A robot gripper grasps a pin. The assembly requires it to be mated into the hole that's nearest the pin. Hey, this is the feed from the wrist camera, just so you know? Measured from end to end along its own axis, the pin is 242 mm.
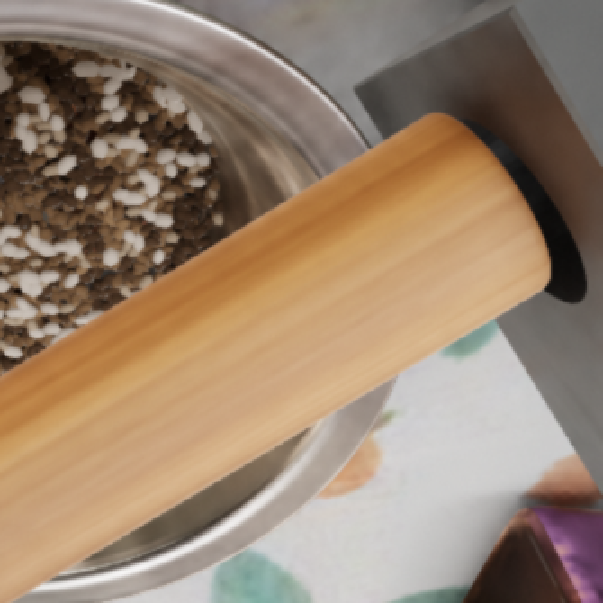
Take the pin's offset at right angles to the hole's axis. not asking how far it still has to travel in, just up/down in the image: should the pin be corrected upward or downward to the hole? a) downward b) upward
a
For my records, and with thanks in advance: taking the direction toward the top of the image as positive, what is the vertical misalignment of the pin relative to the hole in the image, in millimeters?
+3.0 mm
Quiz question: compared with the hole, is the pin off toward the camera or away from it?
Toward it
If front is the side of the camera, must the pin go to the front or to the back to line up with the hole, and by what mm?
To the back, 1.6 mm.
